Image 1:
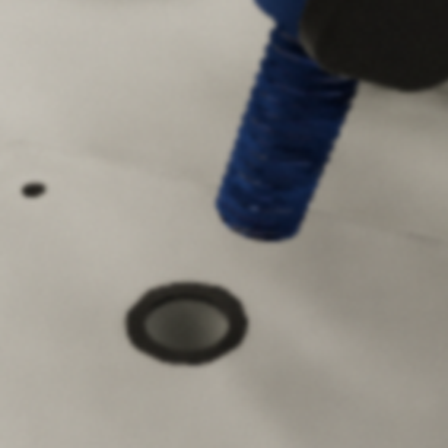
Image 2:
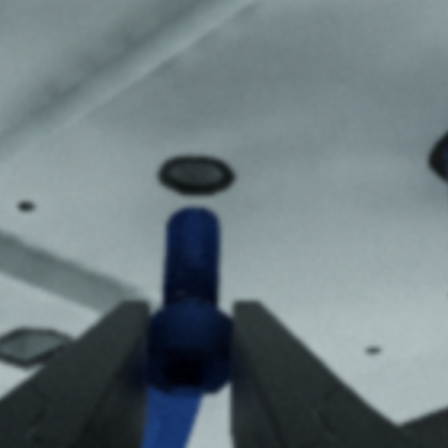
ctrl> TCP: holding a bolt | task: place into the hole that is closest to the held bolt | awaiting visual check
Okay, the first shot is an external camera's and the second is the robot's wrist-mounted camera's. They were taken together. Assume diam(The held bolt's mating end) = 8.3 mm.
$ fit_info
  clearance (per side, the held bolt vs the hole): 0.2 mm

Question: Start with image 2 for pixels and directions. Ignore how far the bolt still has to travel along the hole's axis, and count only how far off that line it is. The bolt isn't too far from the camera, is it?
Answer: No, it isn't.
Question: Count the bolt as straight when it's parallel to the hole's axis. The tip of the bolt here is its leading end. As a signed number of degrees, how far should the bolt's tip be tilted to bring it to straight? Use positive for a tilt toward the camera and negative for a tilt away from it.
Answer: +12°
